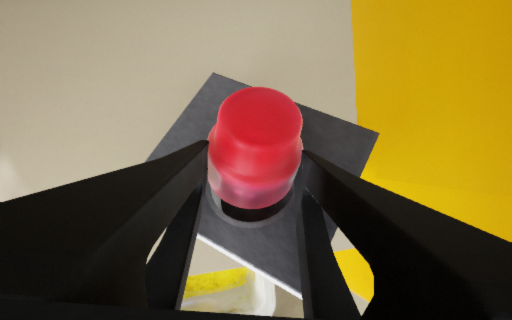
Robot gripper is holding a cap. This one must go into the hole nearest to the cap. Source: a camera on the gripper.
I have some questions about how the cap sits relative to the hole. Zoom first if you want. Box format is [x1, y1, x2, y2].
[160, 80, 350, 270]
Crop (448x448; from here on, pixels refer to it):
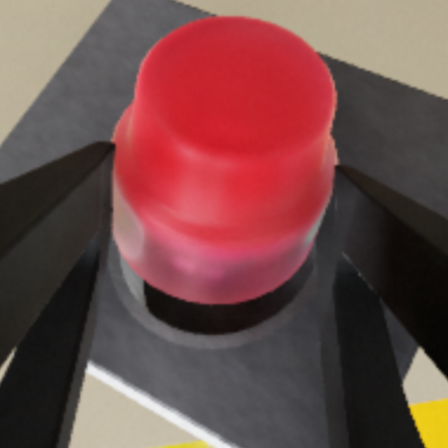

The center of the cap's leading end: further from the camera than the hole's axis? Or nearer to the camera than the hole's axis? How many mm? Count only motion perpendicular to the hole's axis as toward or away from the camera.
0.5 mm further
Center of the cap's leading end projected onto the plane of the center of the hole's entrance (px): [220, 229]

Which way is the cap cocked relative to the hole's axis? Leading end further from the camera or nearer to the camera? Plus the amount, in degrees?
8 degrees nearer
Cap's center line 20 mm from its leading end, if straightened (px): [195, 151]
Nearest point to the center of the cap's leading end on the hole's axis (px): [212, 215]
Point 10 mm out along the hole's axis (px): [210, 208]
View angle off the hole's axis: 24 degrees
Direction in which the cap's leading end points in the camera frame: [-0.11, 0.62, 0.77]
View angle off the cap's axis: 37 degrees

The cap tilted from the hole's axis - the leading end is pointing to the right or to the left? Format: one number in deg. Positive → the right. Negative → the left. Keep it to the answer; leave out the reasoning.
-16
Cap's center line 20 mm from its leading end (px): [228, 128]
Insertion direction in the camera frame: [0.12, 0.45, 0.89]
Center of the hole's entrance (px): [218, 233]
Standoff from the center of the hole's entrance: 7.4 mm
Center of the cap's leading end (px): [214, 211]
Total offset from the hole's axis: 0.7 mm
